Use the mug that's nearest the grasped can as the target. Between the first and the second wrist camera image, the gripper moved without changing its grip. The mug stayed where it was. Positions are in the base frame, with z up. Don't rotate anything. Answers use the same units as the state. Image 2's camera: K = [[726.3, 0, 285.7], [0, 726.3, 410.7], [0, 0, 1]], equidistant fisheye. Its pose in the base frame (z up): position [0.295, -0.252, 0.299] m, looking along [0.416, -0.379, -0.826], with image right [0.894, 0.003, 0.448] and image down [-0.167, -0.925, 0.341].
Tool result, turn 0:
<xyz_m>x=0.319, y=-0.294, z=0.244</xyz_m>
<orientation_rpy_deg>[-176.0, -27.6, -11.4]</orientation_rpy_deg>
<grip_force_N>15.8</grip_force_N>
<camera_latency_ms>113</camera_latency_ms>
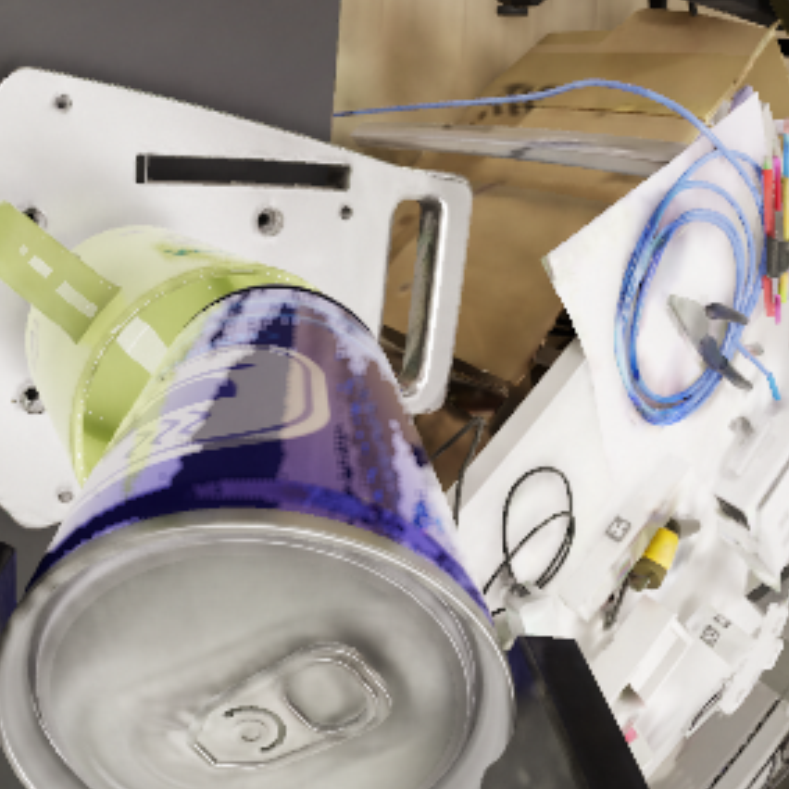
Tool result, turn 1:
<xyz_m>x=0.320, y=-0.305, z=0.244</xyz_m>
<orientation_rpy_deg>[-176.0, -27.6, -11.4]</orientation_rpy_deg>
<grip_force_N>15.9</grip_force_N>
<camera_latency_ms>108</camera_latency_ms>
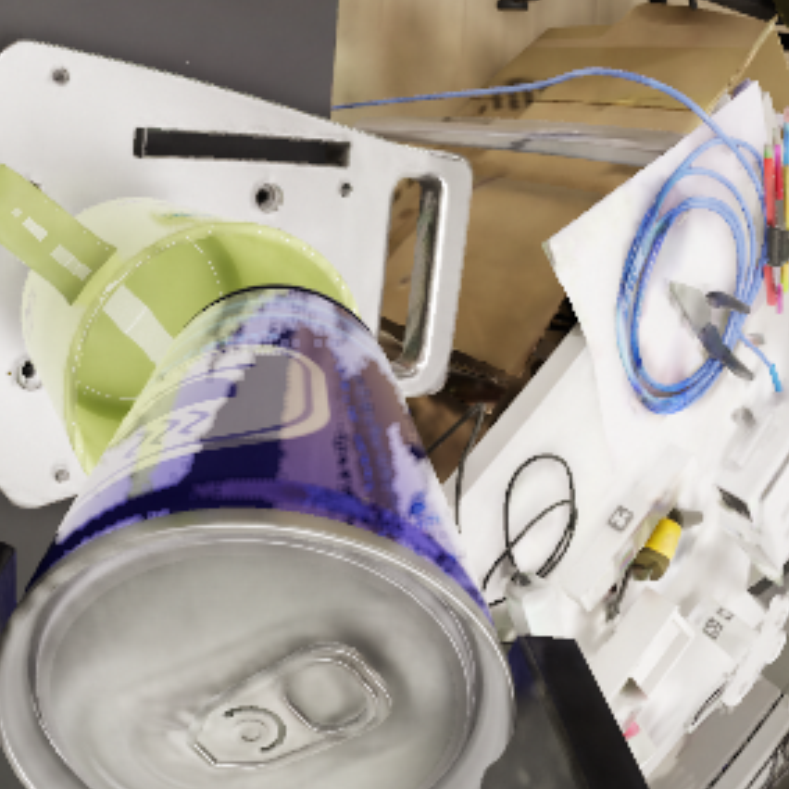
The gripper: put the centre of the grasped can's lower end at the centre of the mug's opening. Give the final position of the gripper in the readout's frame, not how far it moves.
x=0.320, y=-0.312, z=0.217

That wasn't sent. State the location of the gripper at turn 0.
x=0.319, y=-0.294, z=0.244

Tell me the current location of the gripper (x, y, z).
x=0.320, y=-0.305, z=0.244
